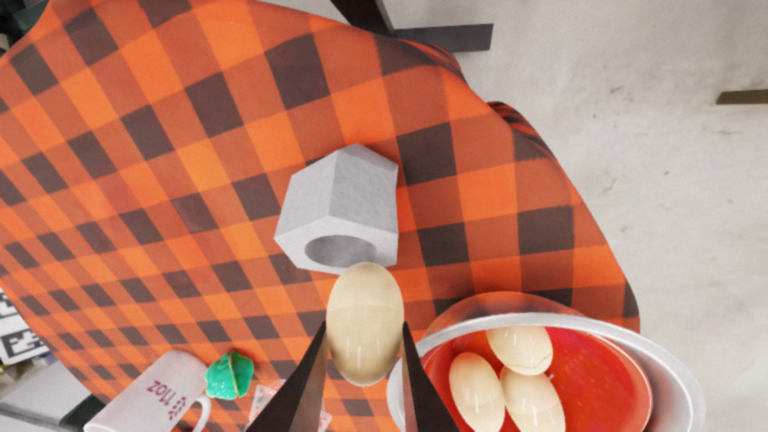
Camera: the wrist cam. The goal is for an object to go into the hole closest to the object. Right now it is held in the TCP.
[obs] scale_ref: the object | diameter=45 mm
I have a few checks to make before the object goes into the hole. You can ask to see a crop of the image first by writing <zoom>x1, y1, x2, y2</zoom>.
<zoom>250, 180, 470, 400</zoom>
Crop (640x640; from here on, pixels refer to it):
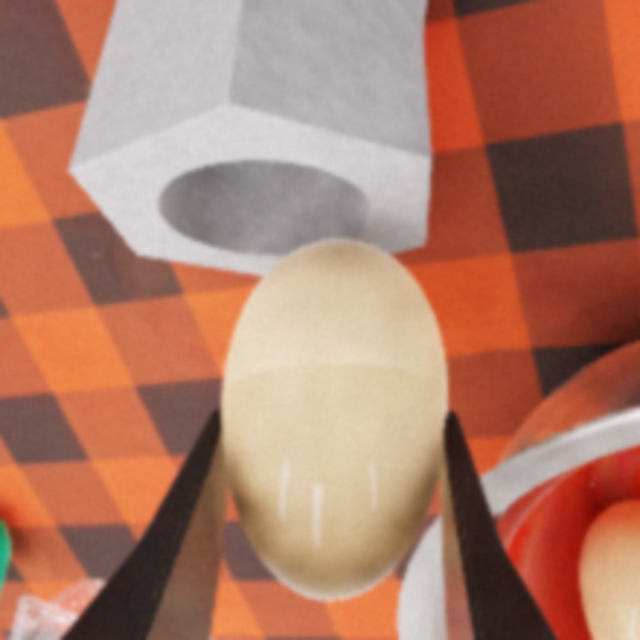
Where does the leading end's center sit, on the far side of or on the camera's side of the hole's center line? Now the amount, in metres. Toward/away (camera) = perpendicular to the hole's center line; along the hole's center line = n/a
0.0078 m to the far side
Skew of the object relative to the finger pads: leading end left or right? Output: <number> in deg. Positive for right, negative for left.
-2
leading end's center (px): [339, 246]
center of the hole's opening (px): [267, 213]
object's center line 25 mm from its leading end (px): [337, 359]
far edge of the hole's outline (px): [269, 255]
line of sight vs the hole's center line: 64°
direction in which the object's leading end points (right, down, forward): [-0.03, -0.82, 0.57]
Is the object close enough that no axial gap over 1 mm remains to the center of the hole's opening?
no
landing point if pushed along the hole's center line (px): [339, 231]
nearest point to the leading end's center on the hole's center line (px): [265, 229]
